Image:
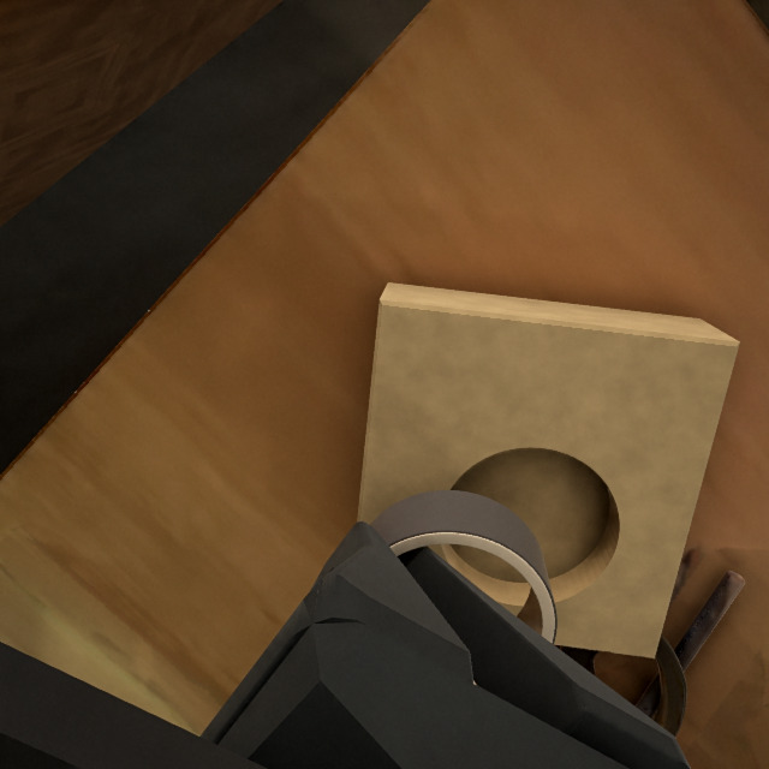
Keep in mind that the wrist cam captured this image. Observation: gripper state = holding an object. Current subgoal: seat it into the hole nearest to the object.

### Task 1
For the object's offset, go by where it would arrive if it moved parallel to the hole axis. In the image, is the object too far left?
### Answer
Yes
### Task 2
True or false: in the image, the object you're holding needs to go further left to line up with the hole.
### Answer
False
